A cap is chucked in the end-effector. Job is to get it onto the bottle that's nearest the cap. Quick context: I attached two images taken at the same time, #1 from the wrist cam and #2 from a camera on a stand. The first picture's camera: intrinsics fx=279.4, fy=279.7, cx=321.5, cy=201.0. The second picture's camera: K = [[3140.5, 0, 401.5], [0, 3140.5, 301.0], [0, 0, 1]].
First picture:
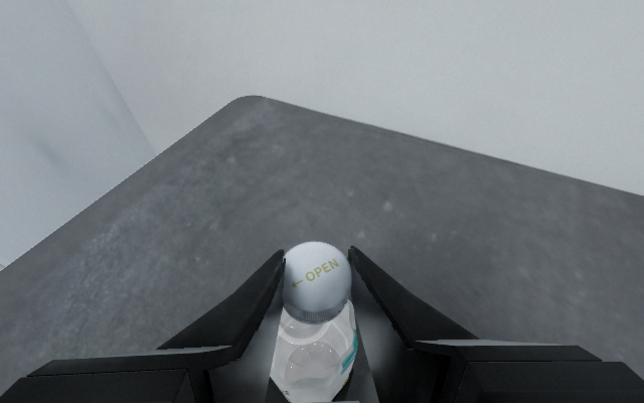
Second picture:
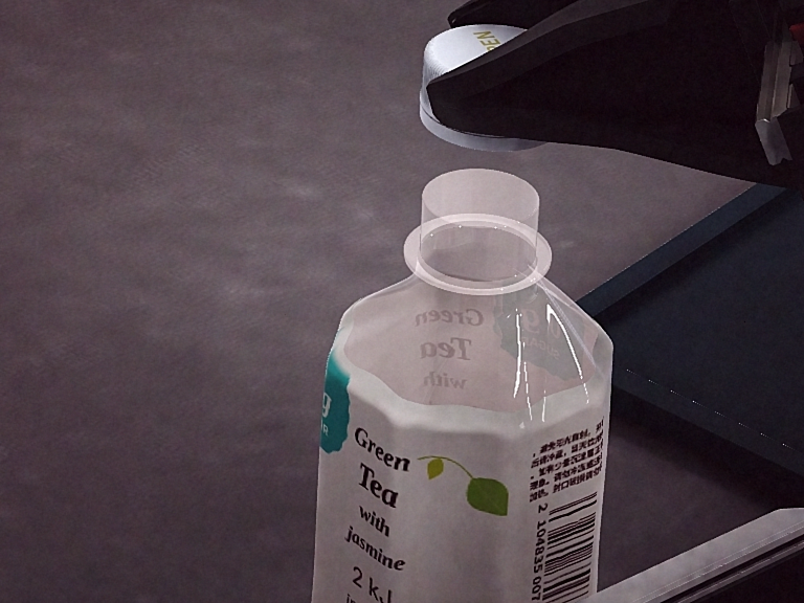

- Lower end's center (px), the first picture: (314, 288)
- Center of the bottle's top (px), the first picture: (300, 301)
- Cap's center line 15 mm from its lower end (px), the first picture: (314, 273)
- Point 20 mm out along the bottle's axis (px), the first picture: (296, 283)
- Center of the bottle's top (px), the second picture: (480, 197)
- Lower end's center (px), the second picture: (491, 118)
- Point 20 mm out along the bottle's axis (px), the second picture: (486, 113)
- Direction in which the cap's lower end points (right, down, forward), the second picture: [-0.06, 0.87, 0.50]
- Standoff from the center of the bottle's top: 14.9 mm
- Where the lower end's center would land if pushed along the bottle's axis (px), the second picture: (487, 180)
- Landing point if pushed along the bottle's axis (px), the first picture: (315, 301)
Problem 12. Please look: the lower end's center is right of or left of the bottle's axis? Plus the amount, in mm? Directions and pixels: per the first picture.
Right, 6.8 mm
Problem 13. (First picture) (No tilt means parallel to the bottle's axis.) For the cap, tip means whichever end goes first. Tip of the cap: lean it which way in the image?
Right
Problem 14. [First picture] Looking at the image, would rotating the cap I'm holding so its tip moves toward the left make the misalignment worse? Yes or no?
Yes
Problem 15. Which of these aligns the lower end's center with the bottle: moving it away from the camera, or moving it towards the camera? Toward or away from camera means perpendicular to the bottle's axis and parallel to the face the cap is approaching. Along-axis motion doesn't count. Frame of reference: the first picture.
Away
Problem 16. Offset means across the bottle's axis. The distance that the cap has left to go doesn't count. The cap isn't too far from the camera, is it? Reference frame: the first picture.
No, it isn't.
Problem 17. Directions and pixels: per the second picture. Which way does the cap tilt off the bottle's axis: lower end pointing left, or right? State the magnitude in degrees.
Left, 1 degree
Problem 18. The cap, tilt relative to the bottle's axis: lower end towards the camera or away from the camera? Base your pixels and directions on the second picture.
Towards
